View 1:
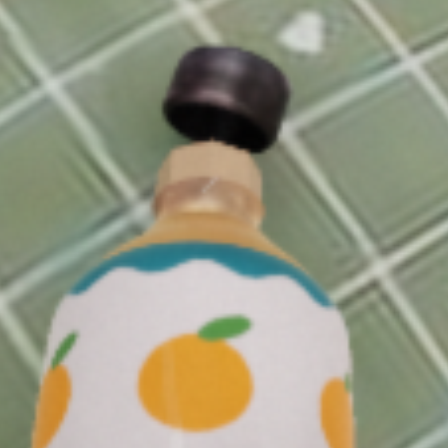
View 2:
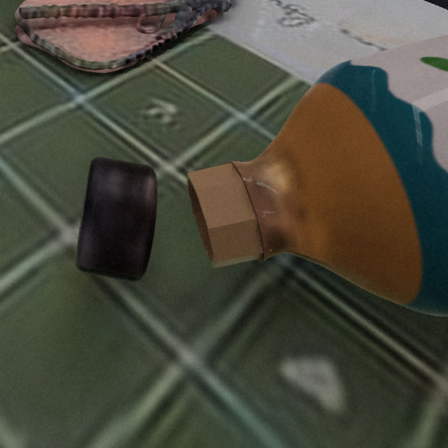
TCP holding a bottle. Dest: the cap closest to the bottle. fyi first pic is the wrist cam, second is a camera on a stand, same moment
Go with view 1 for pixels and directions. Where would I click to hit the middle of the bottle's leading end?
[209, 173]
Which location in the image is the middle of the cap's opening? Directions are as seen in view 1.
[217, 129]
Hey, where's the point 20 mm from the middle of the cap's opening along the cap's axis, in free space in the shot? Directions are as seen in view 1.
[194, 199]
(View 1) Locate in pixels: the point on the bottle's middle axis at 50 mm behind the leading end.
[198, 355]
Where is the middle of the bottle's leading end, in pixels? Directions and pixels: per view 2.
[199, 220]
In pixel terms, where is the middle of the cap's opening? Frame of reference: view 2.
[147, 222]
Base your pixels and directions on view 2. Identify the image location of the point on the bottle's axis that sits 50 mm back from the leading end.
[394, 178]
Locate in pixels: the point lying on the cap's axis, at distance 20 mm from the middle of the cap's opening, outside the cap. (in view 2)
[224, 237]
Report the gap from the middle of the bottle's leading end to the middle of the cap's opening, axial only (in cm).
1.3 cm
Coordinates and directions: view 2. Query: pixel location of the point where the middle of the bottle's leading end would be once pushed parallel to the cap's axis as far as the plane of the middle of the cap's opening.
[149, 210]
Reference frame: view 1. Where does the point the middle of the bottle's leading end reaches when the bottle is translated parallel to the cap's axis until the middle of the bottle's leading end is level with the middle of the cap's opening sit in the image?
[225, 127]
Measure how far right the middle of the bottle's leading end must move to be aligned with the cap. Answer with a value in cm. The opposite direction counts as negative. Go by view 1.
-0.2
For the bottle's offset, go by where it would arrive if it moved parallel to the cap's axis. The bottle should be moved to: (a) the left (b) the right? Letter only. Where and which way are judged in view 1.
a
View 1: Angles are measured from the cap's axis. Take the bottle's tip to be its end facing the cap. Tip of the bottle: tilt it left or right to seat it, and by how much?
Right by 11°
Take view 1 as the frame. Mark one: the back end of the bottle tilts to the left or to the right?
right
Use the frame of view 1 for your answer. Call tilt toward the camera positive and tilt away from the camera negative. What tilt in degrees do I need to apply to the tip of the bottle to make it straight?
+20°
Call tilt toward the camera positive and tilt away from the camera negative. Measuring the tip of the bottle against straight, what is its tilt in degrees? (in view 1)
-20°
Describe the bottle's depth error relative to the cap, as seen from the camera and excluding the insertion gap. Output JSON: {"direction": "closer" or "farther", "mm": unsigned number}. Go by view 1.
{"direction": "closer", "mm": 3}
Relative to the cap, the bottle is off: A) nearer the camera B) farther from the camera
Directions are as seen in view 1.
A
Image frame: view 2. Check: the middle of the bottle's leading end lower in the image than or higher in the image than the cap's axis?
higher
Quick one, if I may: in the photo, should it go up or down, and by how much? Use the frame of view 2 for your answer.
Down, 3 mm
